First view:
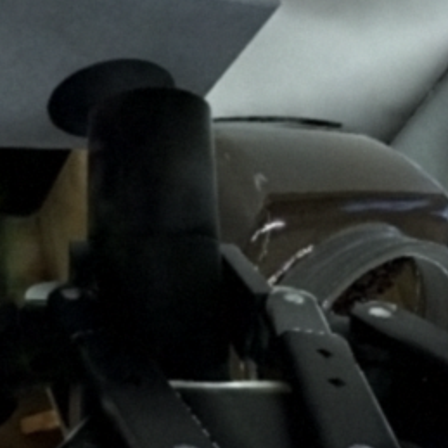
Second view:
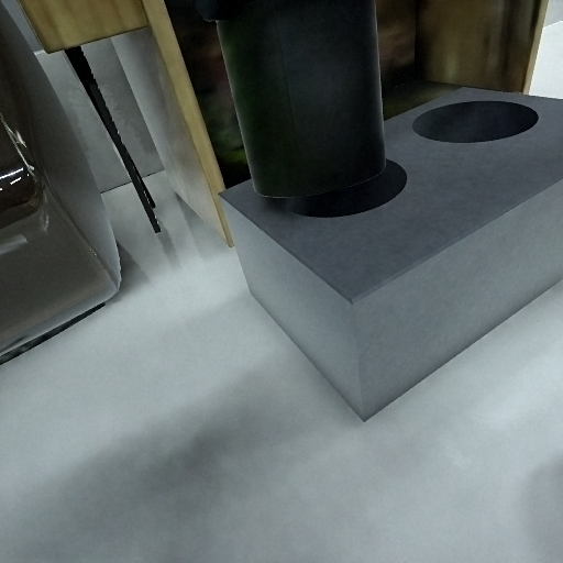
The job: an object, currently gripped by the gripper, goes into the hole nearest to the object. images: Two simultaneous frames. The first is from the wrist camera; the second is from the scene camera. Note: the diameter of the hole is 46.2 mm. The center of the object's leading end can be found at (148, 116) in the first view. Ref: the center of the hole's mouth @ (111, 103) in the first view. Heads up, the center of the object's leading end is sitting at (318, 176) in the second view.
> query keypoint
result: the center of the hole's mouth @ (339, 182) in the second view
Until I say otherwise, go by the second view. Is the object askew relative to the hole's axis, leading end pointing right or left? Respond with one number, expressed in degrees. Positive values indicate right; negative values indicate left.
1

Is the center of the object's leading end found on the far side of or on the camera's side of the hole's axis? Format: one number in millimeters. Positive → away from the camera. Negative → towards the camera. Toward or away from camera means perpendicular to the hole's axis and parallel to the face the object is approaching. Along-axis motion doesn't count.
-9.8

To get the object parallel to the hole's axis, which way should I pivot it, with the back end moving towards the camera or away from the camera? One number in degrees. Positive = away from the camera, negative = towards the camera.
-12

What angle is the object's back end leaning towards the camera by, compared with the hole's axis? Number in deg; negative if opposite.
-12
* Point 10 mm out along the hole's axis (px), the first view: (116, 126)
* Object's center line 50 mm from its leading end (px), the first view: (152, 257)
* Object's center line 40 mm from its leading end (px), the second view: (296, 33)
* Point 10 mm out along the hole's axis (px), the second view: (336, 155)
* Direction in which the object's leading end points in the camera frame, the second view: [0.20, 0.87, 0.45]
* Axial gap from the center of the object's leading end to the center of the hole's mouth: 8.0 mm
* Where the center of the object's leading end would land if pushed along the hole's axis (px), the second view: (321, 198)
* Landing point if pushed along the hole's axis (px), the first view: (144, 97)
